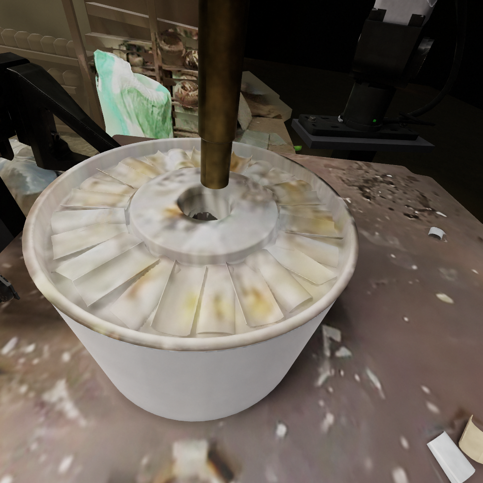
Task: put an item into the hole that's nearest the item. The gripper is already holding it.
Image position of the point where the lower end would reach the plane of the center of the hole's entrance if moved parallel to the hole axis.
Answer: [214, 188]
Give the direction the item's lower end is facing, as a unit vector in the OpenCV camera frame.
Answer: [-0.12, 0.72, 0.69]
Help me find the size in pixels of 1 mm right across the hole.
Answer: 2.3
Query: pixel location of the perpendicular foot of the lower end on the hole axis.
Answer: [207, 195]
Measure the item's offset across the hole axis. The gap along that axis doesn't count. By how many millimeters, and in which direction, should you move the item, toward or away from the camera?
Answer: 11.7 mm toward the camera
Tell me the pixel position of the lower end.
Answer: [214, 181]
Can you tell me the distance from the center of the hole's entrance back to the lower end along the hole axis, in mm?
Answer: 3.3 mm
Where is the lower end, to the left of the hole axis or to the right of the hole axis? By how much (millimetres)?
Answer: right, 3.1 mm
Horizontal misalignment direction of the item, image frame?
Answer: right
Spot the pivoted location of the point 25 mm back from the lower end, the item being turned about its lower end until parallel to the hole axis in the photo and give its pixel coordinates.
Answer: [216, 127]
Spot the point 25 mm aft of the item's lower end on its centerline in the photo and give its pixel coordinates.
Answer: [217, 127]
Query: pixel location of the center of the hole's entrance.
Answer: [207, 201]
